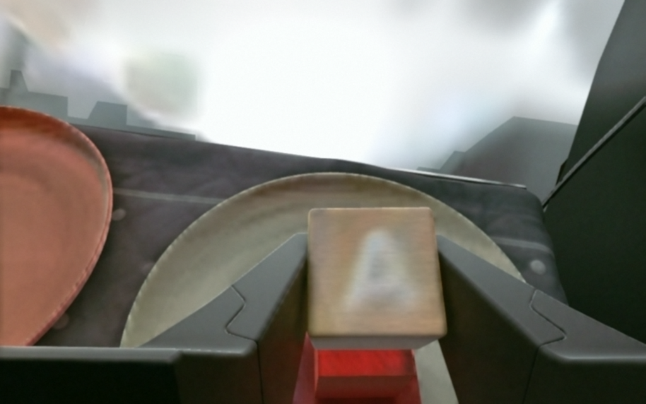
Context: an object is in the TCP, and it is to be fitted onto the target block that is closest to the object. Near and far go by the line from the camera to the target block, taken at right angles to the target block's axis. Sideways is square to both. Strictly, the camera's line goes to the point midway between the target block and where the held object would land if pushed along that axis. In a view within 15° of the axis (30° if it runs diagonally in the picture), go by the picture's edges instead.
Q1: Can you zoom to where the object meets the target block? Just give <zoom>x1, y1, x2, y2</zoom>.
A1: <zoom>240, 150, 490, 400</zoom>
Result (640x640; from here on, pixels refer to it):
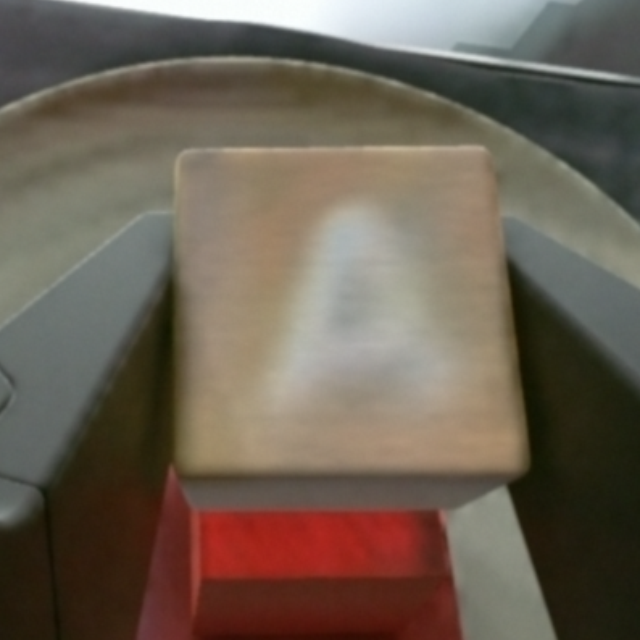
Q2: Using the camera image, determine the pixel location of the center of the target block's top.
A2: (315, 453)
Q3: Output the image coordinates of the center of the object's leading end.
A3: (319, 372)
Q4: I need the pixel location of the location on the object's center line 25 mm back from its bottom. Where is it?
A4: (338, 311)
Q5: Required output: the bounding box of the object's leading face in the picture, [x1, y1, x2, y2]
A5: [186, 245, 465, 512]
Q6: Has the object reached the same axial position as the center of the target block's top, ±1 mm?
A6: No
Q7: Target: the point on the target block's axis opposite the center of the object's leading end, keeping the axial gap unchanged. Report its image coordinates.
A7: (342, 381)
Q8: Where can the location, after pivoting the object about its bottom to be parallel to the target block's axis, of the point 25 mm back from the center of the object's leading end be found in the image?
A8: (358, 257)
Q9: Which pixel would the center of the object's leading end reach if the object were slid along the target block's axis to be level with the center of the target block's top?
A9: (295, 445)
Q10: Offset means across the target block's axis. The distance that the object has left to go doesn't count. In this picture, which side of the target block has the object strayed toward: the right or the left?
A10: It has strayed toward the left.
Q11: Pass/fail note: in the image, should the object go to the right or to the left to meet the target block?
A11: To the right
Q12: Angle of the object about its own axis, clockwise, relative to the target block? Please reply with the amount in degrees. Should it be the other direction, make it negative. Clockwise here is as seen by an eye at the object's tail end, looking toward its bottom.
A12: 1.2
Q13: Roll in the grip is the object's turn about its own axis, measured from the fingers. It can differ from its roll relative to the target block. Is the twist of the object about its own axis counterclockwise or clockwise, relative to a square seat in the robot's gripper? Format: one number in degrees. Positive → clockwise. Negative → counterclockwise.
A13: -1.0
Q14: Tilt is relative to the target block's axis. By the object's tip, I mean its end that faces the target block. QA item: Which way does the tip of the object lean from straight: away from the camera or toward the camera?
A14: The tip leans 13.1° away from the camera.
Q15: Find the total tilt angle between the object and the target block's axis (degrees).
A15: 13.1°
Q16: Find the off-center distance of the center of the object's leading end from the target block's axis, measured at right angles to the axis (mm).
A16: 2.7 mm
